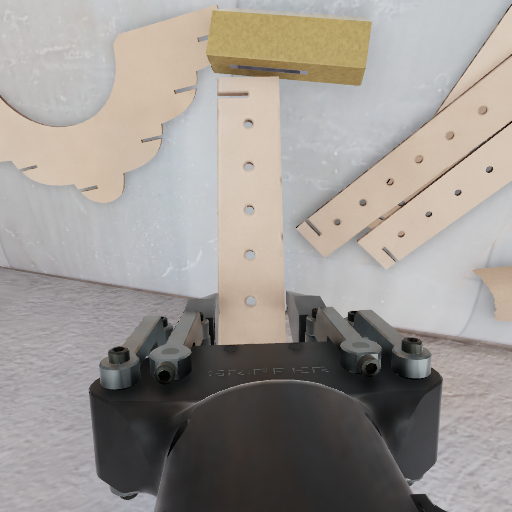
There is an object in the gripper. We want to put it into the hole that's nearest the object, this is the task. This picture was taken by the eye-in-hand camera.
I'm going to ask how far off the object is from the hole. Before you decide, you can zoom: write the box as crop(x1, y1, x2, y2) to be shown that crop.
crop(120, 0, 410, 290)
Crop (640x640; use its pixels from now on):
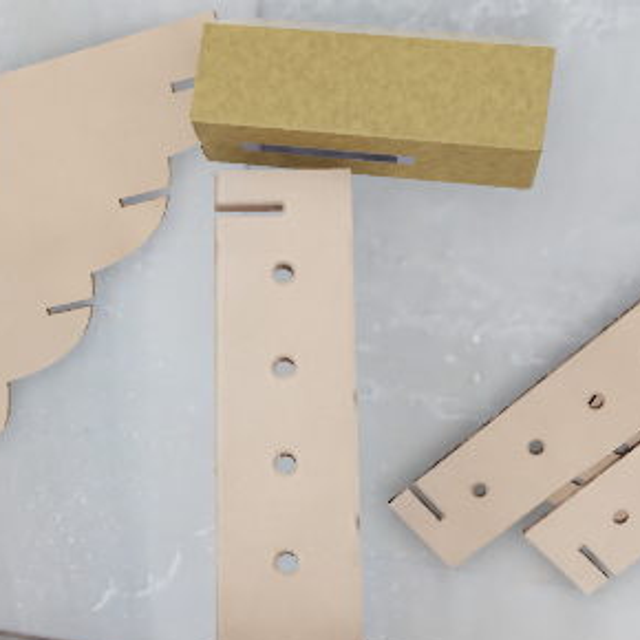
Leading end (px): (282, 173)
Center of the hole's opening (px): (327, 153)
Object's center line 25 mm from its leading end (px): (283, 266)
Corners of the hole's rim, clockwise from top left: (257, 143), (397, 156), (397, 163), (259, 151)
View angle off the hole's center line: 64°
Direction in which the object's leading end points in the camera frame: [-0.02, -0.99, 0.15]
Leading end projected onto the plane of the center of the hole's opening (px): (285, 155)
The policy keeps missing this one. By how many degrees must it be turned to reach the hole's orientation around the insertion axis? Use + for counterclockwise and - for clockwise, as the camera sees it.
6°
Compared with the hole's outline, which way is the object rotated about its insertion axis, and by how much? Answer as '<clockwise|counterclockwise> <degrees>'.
clockwise 6
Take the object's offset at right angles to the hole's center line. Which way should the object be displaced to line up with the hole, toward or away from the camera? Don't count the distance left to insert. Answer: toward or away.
toward
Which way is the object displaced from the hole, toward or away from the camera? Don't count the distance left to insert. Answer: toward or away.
away
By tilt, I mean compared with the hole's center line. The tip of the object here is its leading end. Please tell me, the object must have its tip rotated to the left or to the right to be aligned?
To the right.
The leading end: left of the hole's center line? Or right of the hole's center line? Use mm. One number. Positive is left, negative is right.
+10.4
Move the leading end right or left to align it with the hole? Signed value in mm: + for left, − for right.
-10.4
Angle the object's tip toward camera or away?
toward
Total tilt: 10°
